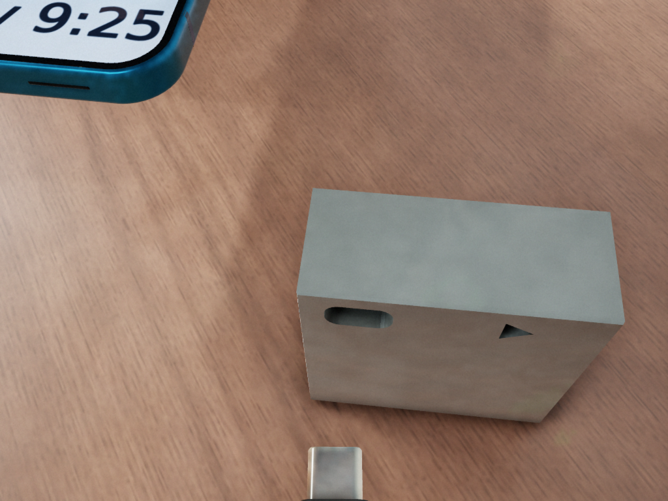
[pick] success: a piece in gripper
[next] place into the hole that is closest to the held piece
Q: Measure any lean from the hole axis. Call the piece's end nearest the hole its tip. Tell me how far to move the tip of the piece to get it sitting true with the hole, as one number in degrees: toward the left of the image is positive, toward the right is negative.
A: -5.9°
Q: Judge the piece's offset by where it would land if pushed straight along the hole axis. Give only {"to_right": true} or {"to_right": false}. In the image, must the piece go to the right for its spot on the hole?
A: {"to_right": true}
